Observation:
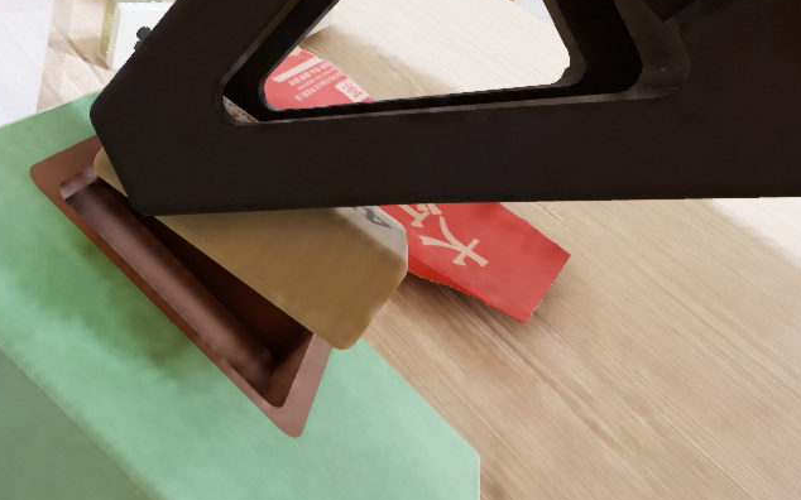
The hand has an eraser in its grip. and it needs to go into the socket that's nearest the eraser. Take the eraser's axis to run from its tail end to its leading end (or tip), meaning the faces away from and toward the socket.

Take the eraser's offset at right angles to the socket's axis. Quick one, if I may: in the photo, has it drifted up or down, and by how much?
Down, 1.3 mm
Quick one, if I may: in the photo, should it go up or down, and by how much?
Up, 1.3 mm
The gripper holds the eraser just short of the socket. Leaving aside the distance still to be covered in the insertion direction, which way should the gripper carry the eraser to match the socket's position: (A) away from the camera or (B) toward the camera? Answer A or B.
A
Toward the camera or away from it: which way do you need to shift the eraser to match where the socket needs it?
Away
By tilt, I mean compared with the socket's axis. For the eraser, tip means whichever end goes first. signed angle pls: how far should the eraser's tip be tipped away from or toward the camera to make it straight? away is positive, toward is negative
+8°
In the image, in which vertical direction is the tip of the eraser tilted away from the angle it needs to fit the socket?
Down
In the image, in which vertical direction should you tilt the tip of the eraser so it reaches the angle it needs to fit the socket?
Up
